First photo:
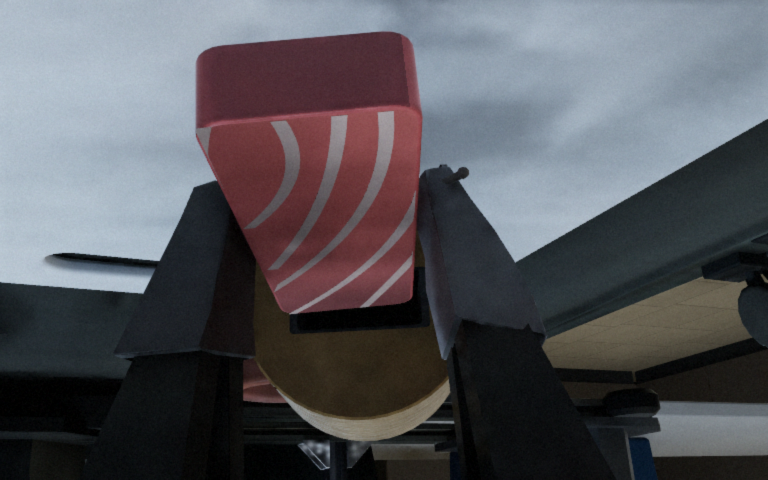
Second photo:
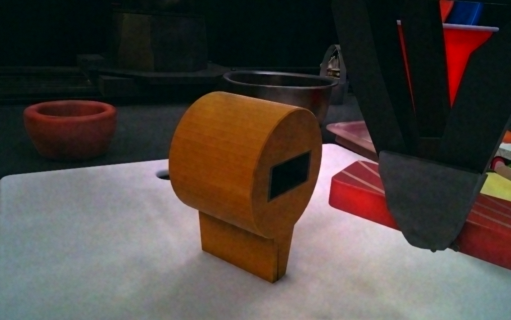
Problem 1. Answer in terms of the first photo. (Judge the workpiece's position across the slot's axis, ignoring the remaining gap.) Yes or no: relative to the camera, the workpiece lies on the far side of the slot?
No

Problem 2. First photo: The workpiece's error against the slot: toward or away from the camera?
Toward

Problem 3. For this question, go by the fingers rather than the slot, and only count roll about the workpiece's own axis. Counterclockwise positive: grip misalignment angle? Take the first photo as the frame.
+2°

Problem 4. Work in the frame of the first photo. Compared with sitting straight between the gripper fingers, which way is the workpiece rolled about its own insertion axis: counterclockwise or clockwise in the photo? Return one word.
counterclockwise

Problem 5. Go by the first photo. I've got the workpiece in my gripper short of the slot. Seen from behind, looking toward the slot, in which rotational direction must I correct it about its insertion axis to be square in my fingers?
Clockwise

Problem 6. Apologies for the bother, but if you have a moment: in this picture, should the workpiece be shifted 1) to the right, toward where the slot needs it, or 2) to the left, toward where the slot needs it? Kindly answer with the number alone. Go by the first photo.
1

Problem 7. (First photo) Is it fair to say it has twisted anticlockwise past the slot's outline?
Yes

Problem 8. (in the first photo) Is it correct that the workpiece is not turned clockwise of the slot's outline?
Yes

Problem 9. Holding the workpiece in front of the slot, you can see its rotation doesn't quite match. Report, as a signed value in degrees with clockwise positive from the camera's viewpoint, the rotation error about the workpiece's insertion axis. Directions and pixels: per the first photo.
-3 degrees
